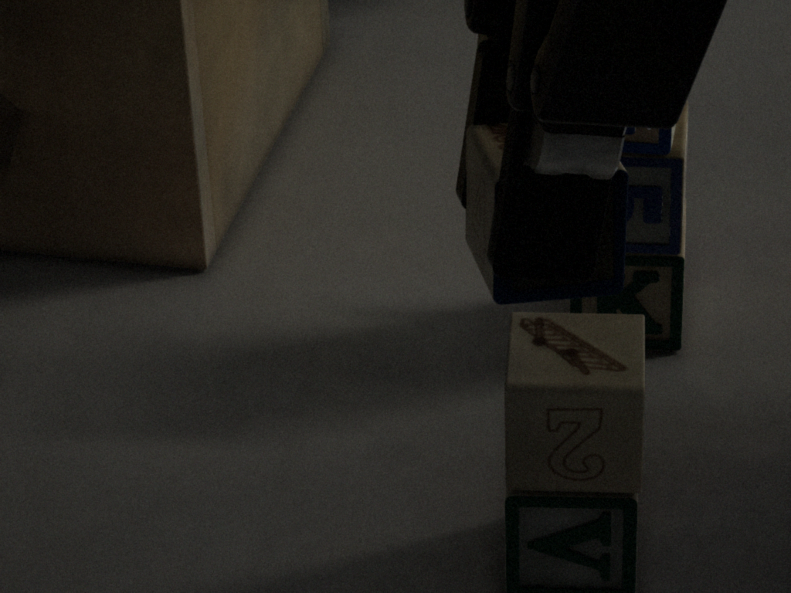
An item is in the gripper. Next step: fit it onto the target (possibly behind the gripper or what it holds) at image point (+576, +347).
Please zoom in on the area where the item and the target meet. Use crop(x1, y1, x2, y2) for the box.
crop(340, 120, 660, 440)
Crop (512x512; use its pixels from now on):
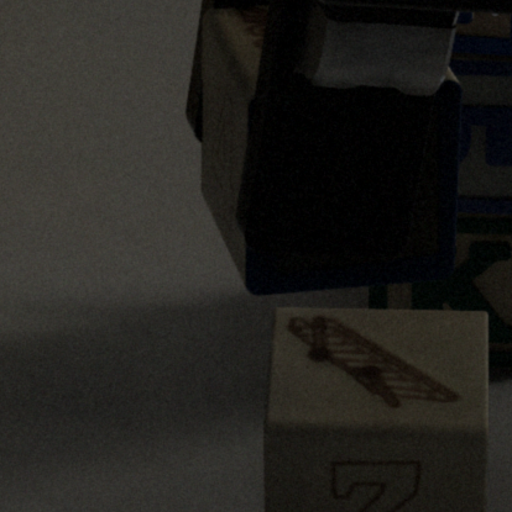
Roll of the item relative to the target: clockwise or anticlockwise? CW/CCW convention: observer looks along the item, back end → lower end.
Anticlockwise
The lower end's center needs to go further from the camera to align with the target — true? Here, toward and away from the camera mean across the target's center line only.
Yes
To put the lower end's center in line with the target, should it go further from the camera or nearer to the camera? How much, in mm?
1.7 mm further
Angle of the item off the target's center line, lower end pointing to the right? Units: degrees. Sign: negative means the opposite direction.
-1
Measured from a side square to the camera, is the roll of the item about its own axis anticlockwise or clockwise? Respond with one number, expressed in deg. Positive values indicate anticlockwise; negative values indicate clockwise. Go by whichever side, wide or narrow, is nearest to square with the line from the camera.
14
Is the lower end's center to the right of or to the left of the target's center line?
Left
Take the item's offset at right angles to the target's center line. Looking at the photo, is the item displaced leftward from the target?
Yes
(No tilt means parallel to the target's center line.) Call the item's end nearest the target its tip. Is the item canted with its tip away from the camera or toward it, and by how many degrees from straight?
Tip toward the camera, 7°
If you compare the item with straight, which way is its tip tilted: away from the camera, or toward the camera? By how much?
Toward the camera, 7 degrees
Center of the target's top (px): [378, 364]
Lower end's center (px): [324, 239]
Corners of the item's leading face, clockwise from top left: [200, 200], [399, 184], [454, 280], [245, 298]
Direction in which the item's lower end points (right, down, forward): [0.01, 0.89, 0.46]
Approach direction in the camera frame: [0.04, 0.83, 0.55]
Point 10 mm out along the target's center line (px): [378, 304]
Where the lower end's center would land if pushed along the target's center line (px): [325, 371]
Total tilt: 7°
